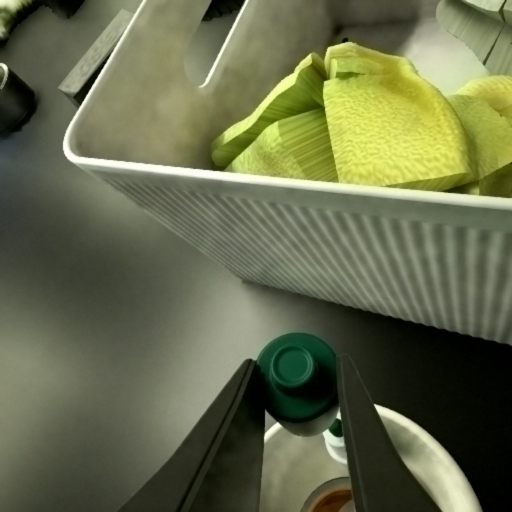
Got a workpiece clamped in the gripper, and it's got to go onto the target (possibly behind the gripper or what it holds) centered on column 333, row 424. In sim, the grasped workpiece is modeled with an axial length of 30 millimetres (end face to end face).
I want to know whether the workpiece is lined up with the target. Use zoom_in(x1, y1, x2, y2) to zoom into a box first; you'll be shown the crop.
zoom_in(230, 340, 380, 490)
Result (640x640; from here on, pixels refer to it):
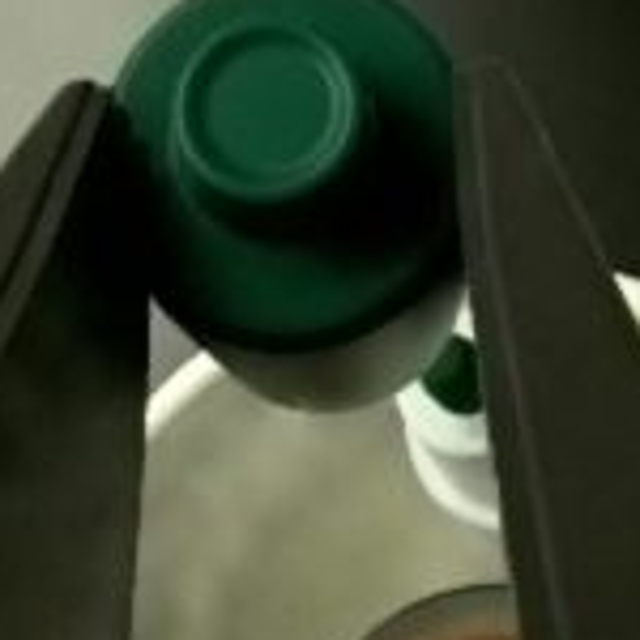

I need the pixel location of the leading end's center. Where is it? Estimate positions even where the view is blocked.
(325, 267)

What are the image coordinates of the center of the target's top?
(440, 360)

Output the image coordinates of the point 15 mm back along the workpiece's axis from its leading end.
(296, 191)

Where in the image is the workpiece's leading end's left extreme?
(186, 270)

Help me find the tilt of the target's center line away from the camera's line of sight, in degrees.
15

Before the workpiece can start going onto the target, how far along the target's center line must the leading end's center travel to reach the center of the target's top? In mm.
Unclear from nearly end-on: probably 19 to 35 mm. A side view would help.

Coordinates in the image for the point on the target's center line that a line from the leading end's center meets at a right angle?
(316, 294)

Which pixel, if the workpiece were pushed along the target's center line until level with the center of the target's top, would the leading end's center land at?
(447, 338)

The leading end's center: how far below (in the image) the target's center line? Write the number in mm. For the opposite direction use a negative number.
-2

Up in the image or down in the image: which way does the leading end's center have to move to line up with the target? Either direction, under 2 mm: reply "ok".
ok

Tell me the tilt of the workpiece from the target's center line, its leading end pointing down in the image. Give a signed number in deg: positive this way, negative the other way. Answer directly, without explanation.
5

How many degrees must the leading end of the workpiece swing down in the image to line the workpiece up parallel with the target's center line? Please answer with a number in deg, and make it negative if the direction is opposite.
-5

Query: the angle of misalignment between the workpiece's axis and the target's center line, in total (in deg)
12
